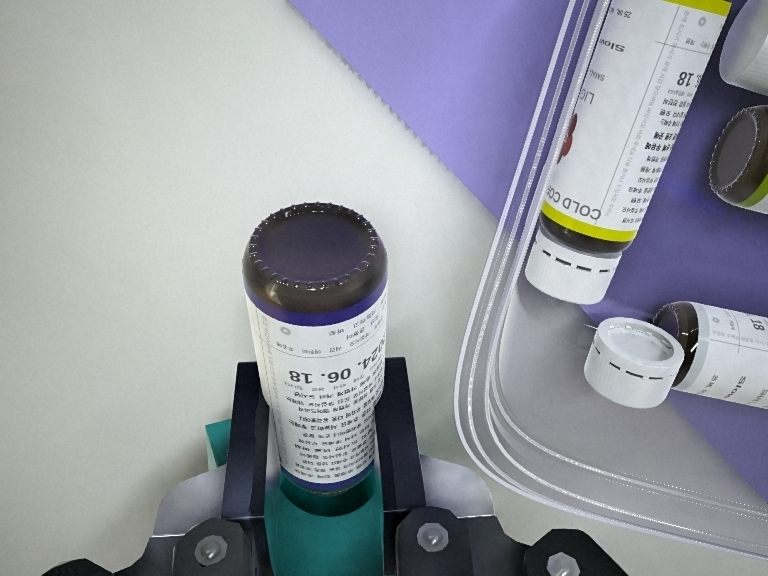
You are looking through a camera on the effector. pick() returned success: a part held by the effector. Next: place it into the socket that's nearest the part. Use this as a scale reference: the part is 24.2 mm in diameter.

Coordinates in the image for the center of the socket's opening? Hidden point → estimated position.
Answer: (328, 466)
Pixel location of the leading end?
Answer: (328, 464)
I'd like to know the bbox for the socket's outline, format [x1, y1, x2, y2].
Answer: [275, 421, 381, 516]
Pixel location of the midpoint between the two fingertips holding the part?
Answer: (325, 388)
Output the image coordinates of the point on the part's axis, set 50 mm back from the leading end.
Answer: (319, 323)
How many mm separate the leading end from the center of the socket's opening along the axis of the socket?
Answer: 5.3 mm
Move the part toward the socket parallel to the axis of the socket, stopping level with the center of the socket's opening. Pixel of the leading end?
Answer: (326, 476)
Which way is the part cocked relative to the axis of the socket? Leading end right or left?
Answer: Right
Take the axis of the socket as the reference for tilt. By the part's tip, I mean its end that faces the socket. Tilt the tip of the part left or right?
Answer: Left
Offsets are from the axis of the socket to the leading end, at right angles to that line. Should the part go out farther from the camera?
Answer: Yes
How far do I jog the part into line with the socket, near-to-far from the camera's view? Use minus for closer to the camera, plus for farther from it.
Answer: +2.6 mm
